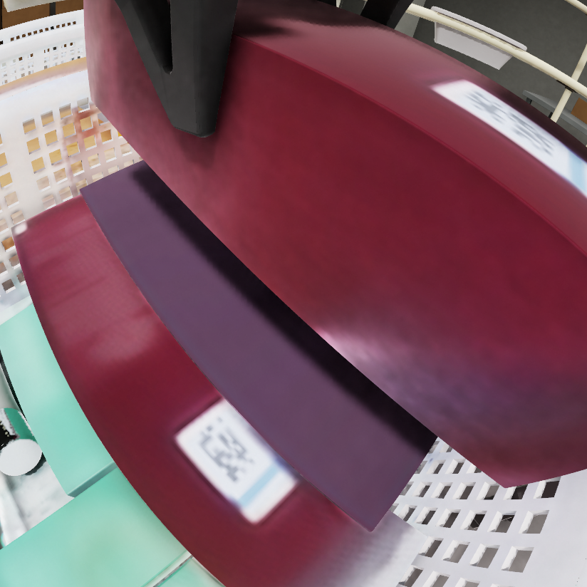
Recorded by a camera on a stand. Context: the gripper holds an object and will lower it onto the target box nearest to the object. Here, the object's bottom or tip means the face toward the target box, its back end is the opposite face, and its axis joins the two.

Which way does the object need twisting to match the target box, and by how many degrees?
Clockwise, 2°
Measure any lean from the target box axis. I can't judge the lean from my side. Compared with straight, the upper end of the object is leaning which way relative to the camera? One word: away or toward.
toward
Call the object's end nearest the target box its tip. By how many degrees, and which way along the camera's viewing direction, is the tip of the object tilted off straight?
6° away from the camera
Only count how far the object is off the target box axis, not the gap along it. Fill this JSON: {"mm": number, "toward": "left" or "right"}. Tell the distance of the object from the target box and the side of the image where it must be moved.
{"mm": 19, "toward": "left"}
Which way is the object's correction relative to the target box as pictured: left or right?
Left
